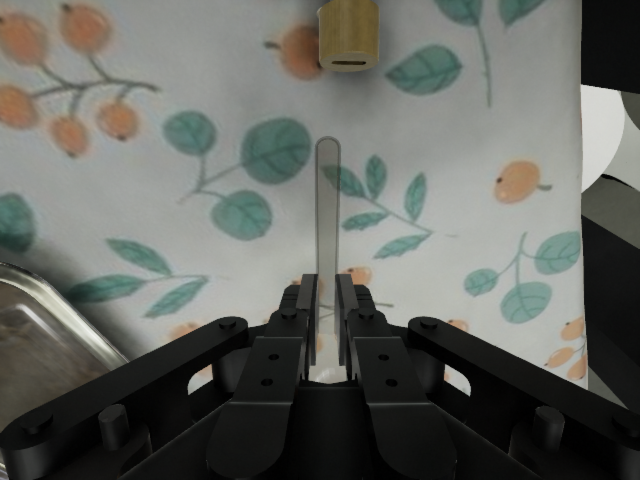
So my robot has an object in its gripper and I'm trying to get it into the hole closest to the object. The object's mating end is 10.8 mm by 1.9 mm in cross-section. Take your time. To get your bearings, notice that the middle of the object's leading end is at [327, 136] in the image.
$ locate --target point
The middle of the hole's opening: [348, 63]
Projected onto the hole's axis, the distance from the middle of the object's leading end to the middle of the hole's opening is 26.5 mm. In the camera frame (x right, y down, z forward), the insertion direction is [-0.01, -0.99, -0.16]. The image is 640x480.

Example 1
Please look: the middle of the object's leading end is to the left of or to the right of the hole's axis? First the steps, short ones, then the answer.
Leading end at [327, 136], hole at [348, 63]
Gap along the axis ≈ 26.5 mm
Pushed straight in, it lands at [327, 65]
Its miss has a component of 21.2 px left
Scale that way ≈ 2.61 px/mm
Offset = 21.2 / 2.61 = 8.1 mm
Answer: Left
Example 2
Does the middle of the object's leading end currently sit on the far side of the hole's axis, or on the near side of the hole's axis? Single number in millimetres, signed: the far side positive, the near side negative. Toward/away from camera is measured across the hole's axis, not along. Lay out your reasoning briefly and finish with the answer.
Leading end at [327, 136], hole at [348, 63]
Gap along the axis ≈ 26.5 mm
Pushed straight in, it lands at [327, 65]
Its miss has a component of 1.7 px to the far side
Scale that way ≈ 0.86 px/mm
Offset = 1.7 / 0.86 = 2.0 mm
Answer: 2.0
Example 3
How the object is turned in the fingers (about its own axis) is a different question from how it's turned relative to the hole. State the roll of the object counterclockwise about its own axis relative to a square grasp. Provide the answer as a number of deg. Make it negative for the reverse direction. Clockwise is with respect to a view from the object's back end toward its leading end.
7
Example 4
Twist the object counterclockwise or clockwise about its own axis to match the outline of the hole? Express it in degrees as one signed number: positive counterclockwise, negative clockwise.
-12
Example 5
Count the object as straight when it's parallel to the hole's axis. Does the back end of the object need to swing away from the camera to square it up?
No
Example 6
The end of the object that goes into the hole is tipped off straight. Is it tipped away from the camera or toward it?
toward
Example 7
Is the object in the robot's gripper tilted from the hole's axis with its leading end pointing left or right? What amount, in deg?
Right, 1°
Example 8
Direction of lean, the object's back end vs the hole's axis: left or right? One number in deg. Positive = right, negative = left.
-1
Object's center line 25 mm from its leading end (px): [327, 198]
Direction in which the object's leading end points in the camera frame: [0.00, -0.97, -0.24]
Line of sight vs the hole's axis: 73°
